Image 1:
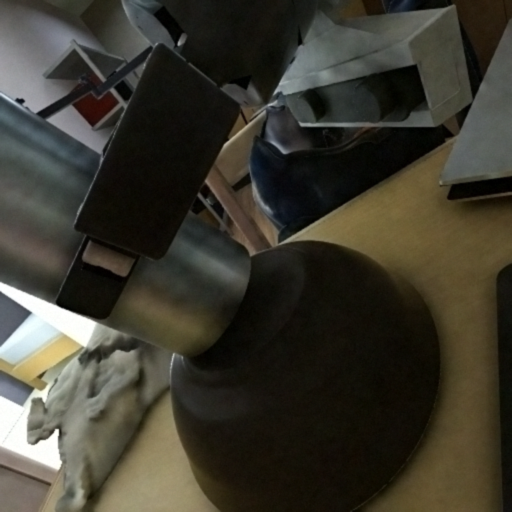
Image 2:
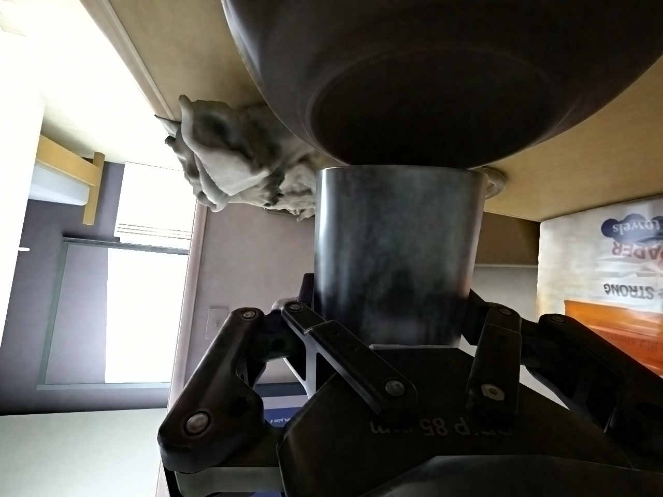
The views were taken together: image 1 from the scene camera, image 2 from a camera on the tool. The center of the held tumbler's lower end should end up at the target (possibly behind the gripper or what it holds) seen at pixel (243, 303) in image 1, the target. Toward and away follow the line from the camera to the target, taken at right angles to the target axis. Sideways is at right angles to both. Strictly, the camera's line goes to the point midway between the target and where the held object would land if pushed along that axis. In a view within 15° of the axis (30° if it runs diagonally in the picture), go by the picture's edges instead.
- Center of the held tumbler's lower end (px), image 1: (211, 296)
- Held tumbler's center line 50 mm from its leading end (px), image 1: (141, 260)
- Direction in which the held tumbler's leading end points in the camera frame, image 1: [0.74, 0.49, 0.47]
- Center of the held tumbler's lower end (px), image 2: (396, 175)
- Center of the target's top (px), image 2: (418, 129)
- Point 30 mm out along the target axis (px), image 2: (413, 193)
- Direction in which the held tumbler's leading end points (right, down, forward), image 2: [0.05, -0.98, -0.19]
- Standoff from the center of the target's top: 17.0 mm
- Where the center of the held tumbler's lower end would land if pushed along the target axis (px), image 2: (399, 142)
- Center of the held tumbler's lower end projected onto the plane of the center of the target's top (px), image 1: (226, 312)
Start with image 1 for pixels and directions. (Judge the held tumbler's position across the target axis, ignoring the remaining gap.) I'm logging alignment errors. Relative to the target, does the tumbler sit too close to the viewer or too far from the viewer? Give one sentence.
It sits too far from the viewer.
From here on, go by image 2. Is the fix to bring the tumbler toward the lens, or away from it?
Toward the lens, 11.9 mm.
